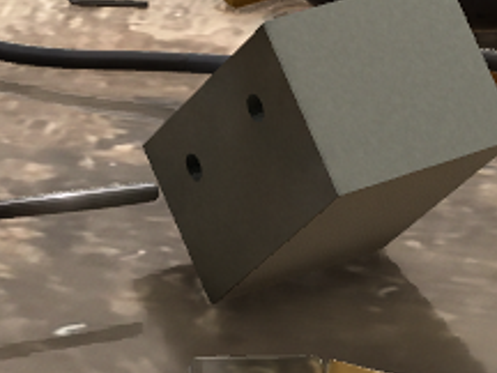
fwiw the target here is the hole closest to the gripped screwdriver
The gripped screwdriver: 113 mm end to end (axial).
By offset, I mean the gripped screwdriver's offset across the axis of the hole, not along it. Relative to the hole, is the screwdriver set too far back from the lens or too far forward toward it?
Too far back from the lens, 4.8 mm.
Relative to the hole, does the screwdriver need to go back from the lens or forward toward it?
Forward toward the lens, 4.8 mm.
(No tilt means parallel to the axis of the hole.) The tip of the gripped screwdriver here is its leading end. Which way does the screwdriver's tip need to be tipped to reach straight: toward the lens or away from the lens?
Away from the lens, by 10°.
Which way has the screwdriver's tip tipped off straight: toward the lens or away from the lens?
Toward the lens, by 10°.
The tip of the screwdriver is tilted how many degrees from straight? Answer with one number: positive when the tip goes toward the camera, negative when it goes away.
+10°
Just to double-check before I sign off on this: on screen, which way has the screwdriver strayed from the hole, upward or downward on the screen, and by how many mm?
Downward, 2.6 mm
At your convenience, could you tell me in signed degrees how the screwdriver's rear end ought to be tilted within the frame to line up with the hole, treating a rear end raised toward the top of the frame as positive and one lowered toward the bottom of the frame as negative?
-10°
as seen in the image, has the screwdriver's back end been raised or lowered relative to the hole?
it's been raised.
